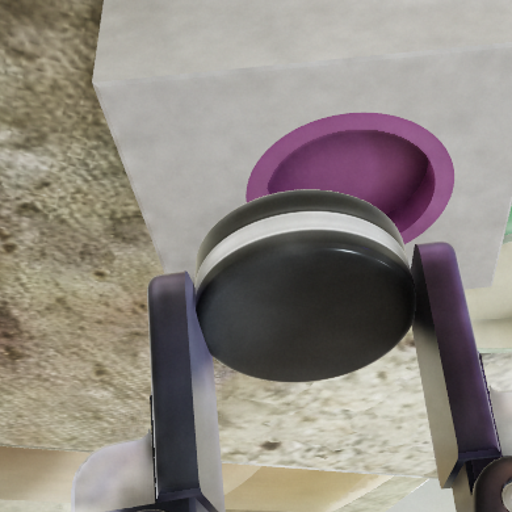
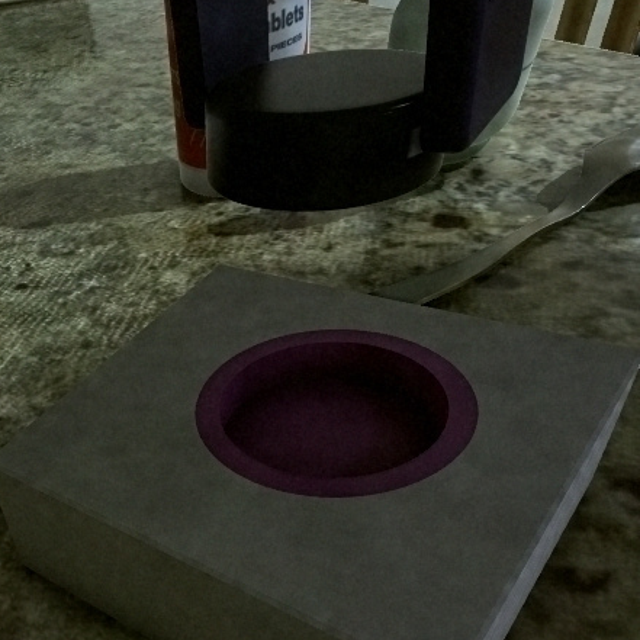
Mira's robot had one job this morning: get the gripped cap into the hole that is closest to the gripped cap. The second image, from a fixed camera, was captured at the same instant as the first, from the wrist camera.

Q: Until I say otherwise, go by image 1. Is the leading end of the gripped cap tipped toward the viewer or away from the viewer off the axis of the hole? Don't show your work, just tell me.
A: away

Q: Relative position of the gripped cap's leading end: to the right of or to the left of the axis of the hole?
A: left

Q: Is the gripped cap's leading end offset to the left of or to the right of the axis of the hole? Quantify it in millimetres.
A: left, 12.8 mm

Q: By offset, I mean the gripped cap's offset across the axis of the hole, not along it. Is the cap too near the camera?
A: Yes

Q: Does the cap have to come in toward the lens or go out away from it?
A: out

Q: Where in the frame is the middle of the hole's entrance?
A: (351, 195)

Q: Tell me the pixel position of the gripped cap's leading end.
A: (301, 265)

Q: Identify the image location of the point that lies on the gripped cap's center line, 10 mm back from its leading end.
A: (306, 306)

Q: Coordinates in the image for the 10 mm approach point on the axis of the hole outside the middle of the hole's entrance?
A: (356, 226)

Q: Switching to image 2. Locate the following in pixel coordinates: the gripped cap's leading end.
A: (319, 168)

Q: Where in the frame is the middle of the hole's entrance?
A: (329, 403)

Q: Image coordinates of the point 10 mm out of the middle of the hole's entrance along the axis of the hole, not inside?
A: (331, 359)

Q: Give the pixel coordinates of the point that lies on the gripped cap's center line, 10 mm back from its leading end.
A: (324, 107)

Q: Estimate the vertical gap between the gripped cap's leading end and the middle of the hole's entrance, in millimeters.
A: 34.9 mm

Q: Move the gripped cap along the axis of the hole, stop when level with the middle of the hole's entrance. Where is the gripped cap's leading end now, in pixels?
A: (312, 335)

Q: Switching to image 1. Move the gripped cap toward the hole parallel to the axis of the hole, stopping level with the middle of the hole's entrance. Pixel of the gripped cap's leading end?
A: (288, 142)
